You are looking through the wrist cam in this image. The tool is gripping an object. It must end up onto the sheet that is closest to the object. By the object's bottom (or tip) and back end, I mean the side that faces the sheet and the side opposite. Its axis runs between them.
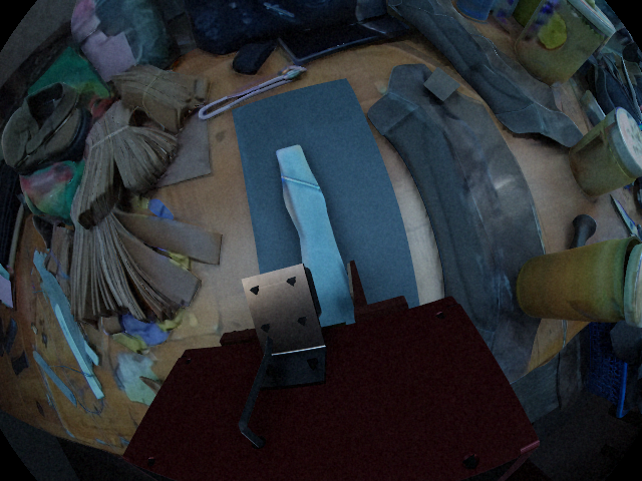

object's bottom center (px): [320, 265]
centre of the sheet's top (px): [327, 259]
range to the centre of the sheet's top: 22.5 cm
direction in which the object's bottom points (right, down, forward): [0.25, 0.29, 0.92]

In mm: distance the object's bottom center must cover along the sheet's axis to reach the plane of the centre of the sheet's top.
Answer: Hard to tell when looking along the axis: probably 5 to 28 mm. A look from the side would help.
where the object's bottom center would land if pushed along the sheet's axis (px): [322, 267]

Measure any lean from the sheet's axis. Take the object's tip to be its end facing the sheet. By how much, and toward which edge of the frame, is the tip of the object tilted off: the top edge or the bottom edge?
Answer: 8° toward the bottom edge

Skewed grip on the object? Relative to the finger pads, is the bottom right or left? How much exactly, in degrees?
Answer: Can't tell exactly from this view: somewhere between 25 degrees left and 13 degrees right. A closer look or another angle would help.

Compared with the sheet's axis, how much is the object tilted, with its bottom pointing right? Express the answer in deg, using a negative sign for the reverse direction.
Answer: 10

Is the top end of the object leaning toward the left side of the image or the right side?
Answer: Left side

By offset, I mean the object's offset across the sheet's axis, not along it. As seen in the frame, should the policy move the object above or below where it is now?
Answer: Above

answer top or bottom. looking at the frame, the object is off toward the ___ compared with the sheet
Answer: bottom
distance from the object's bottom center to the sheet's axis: 8.2 mm
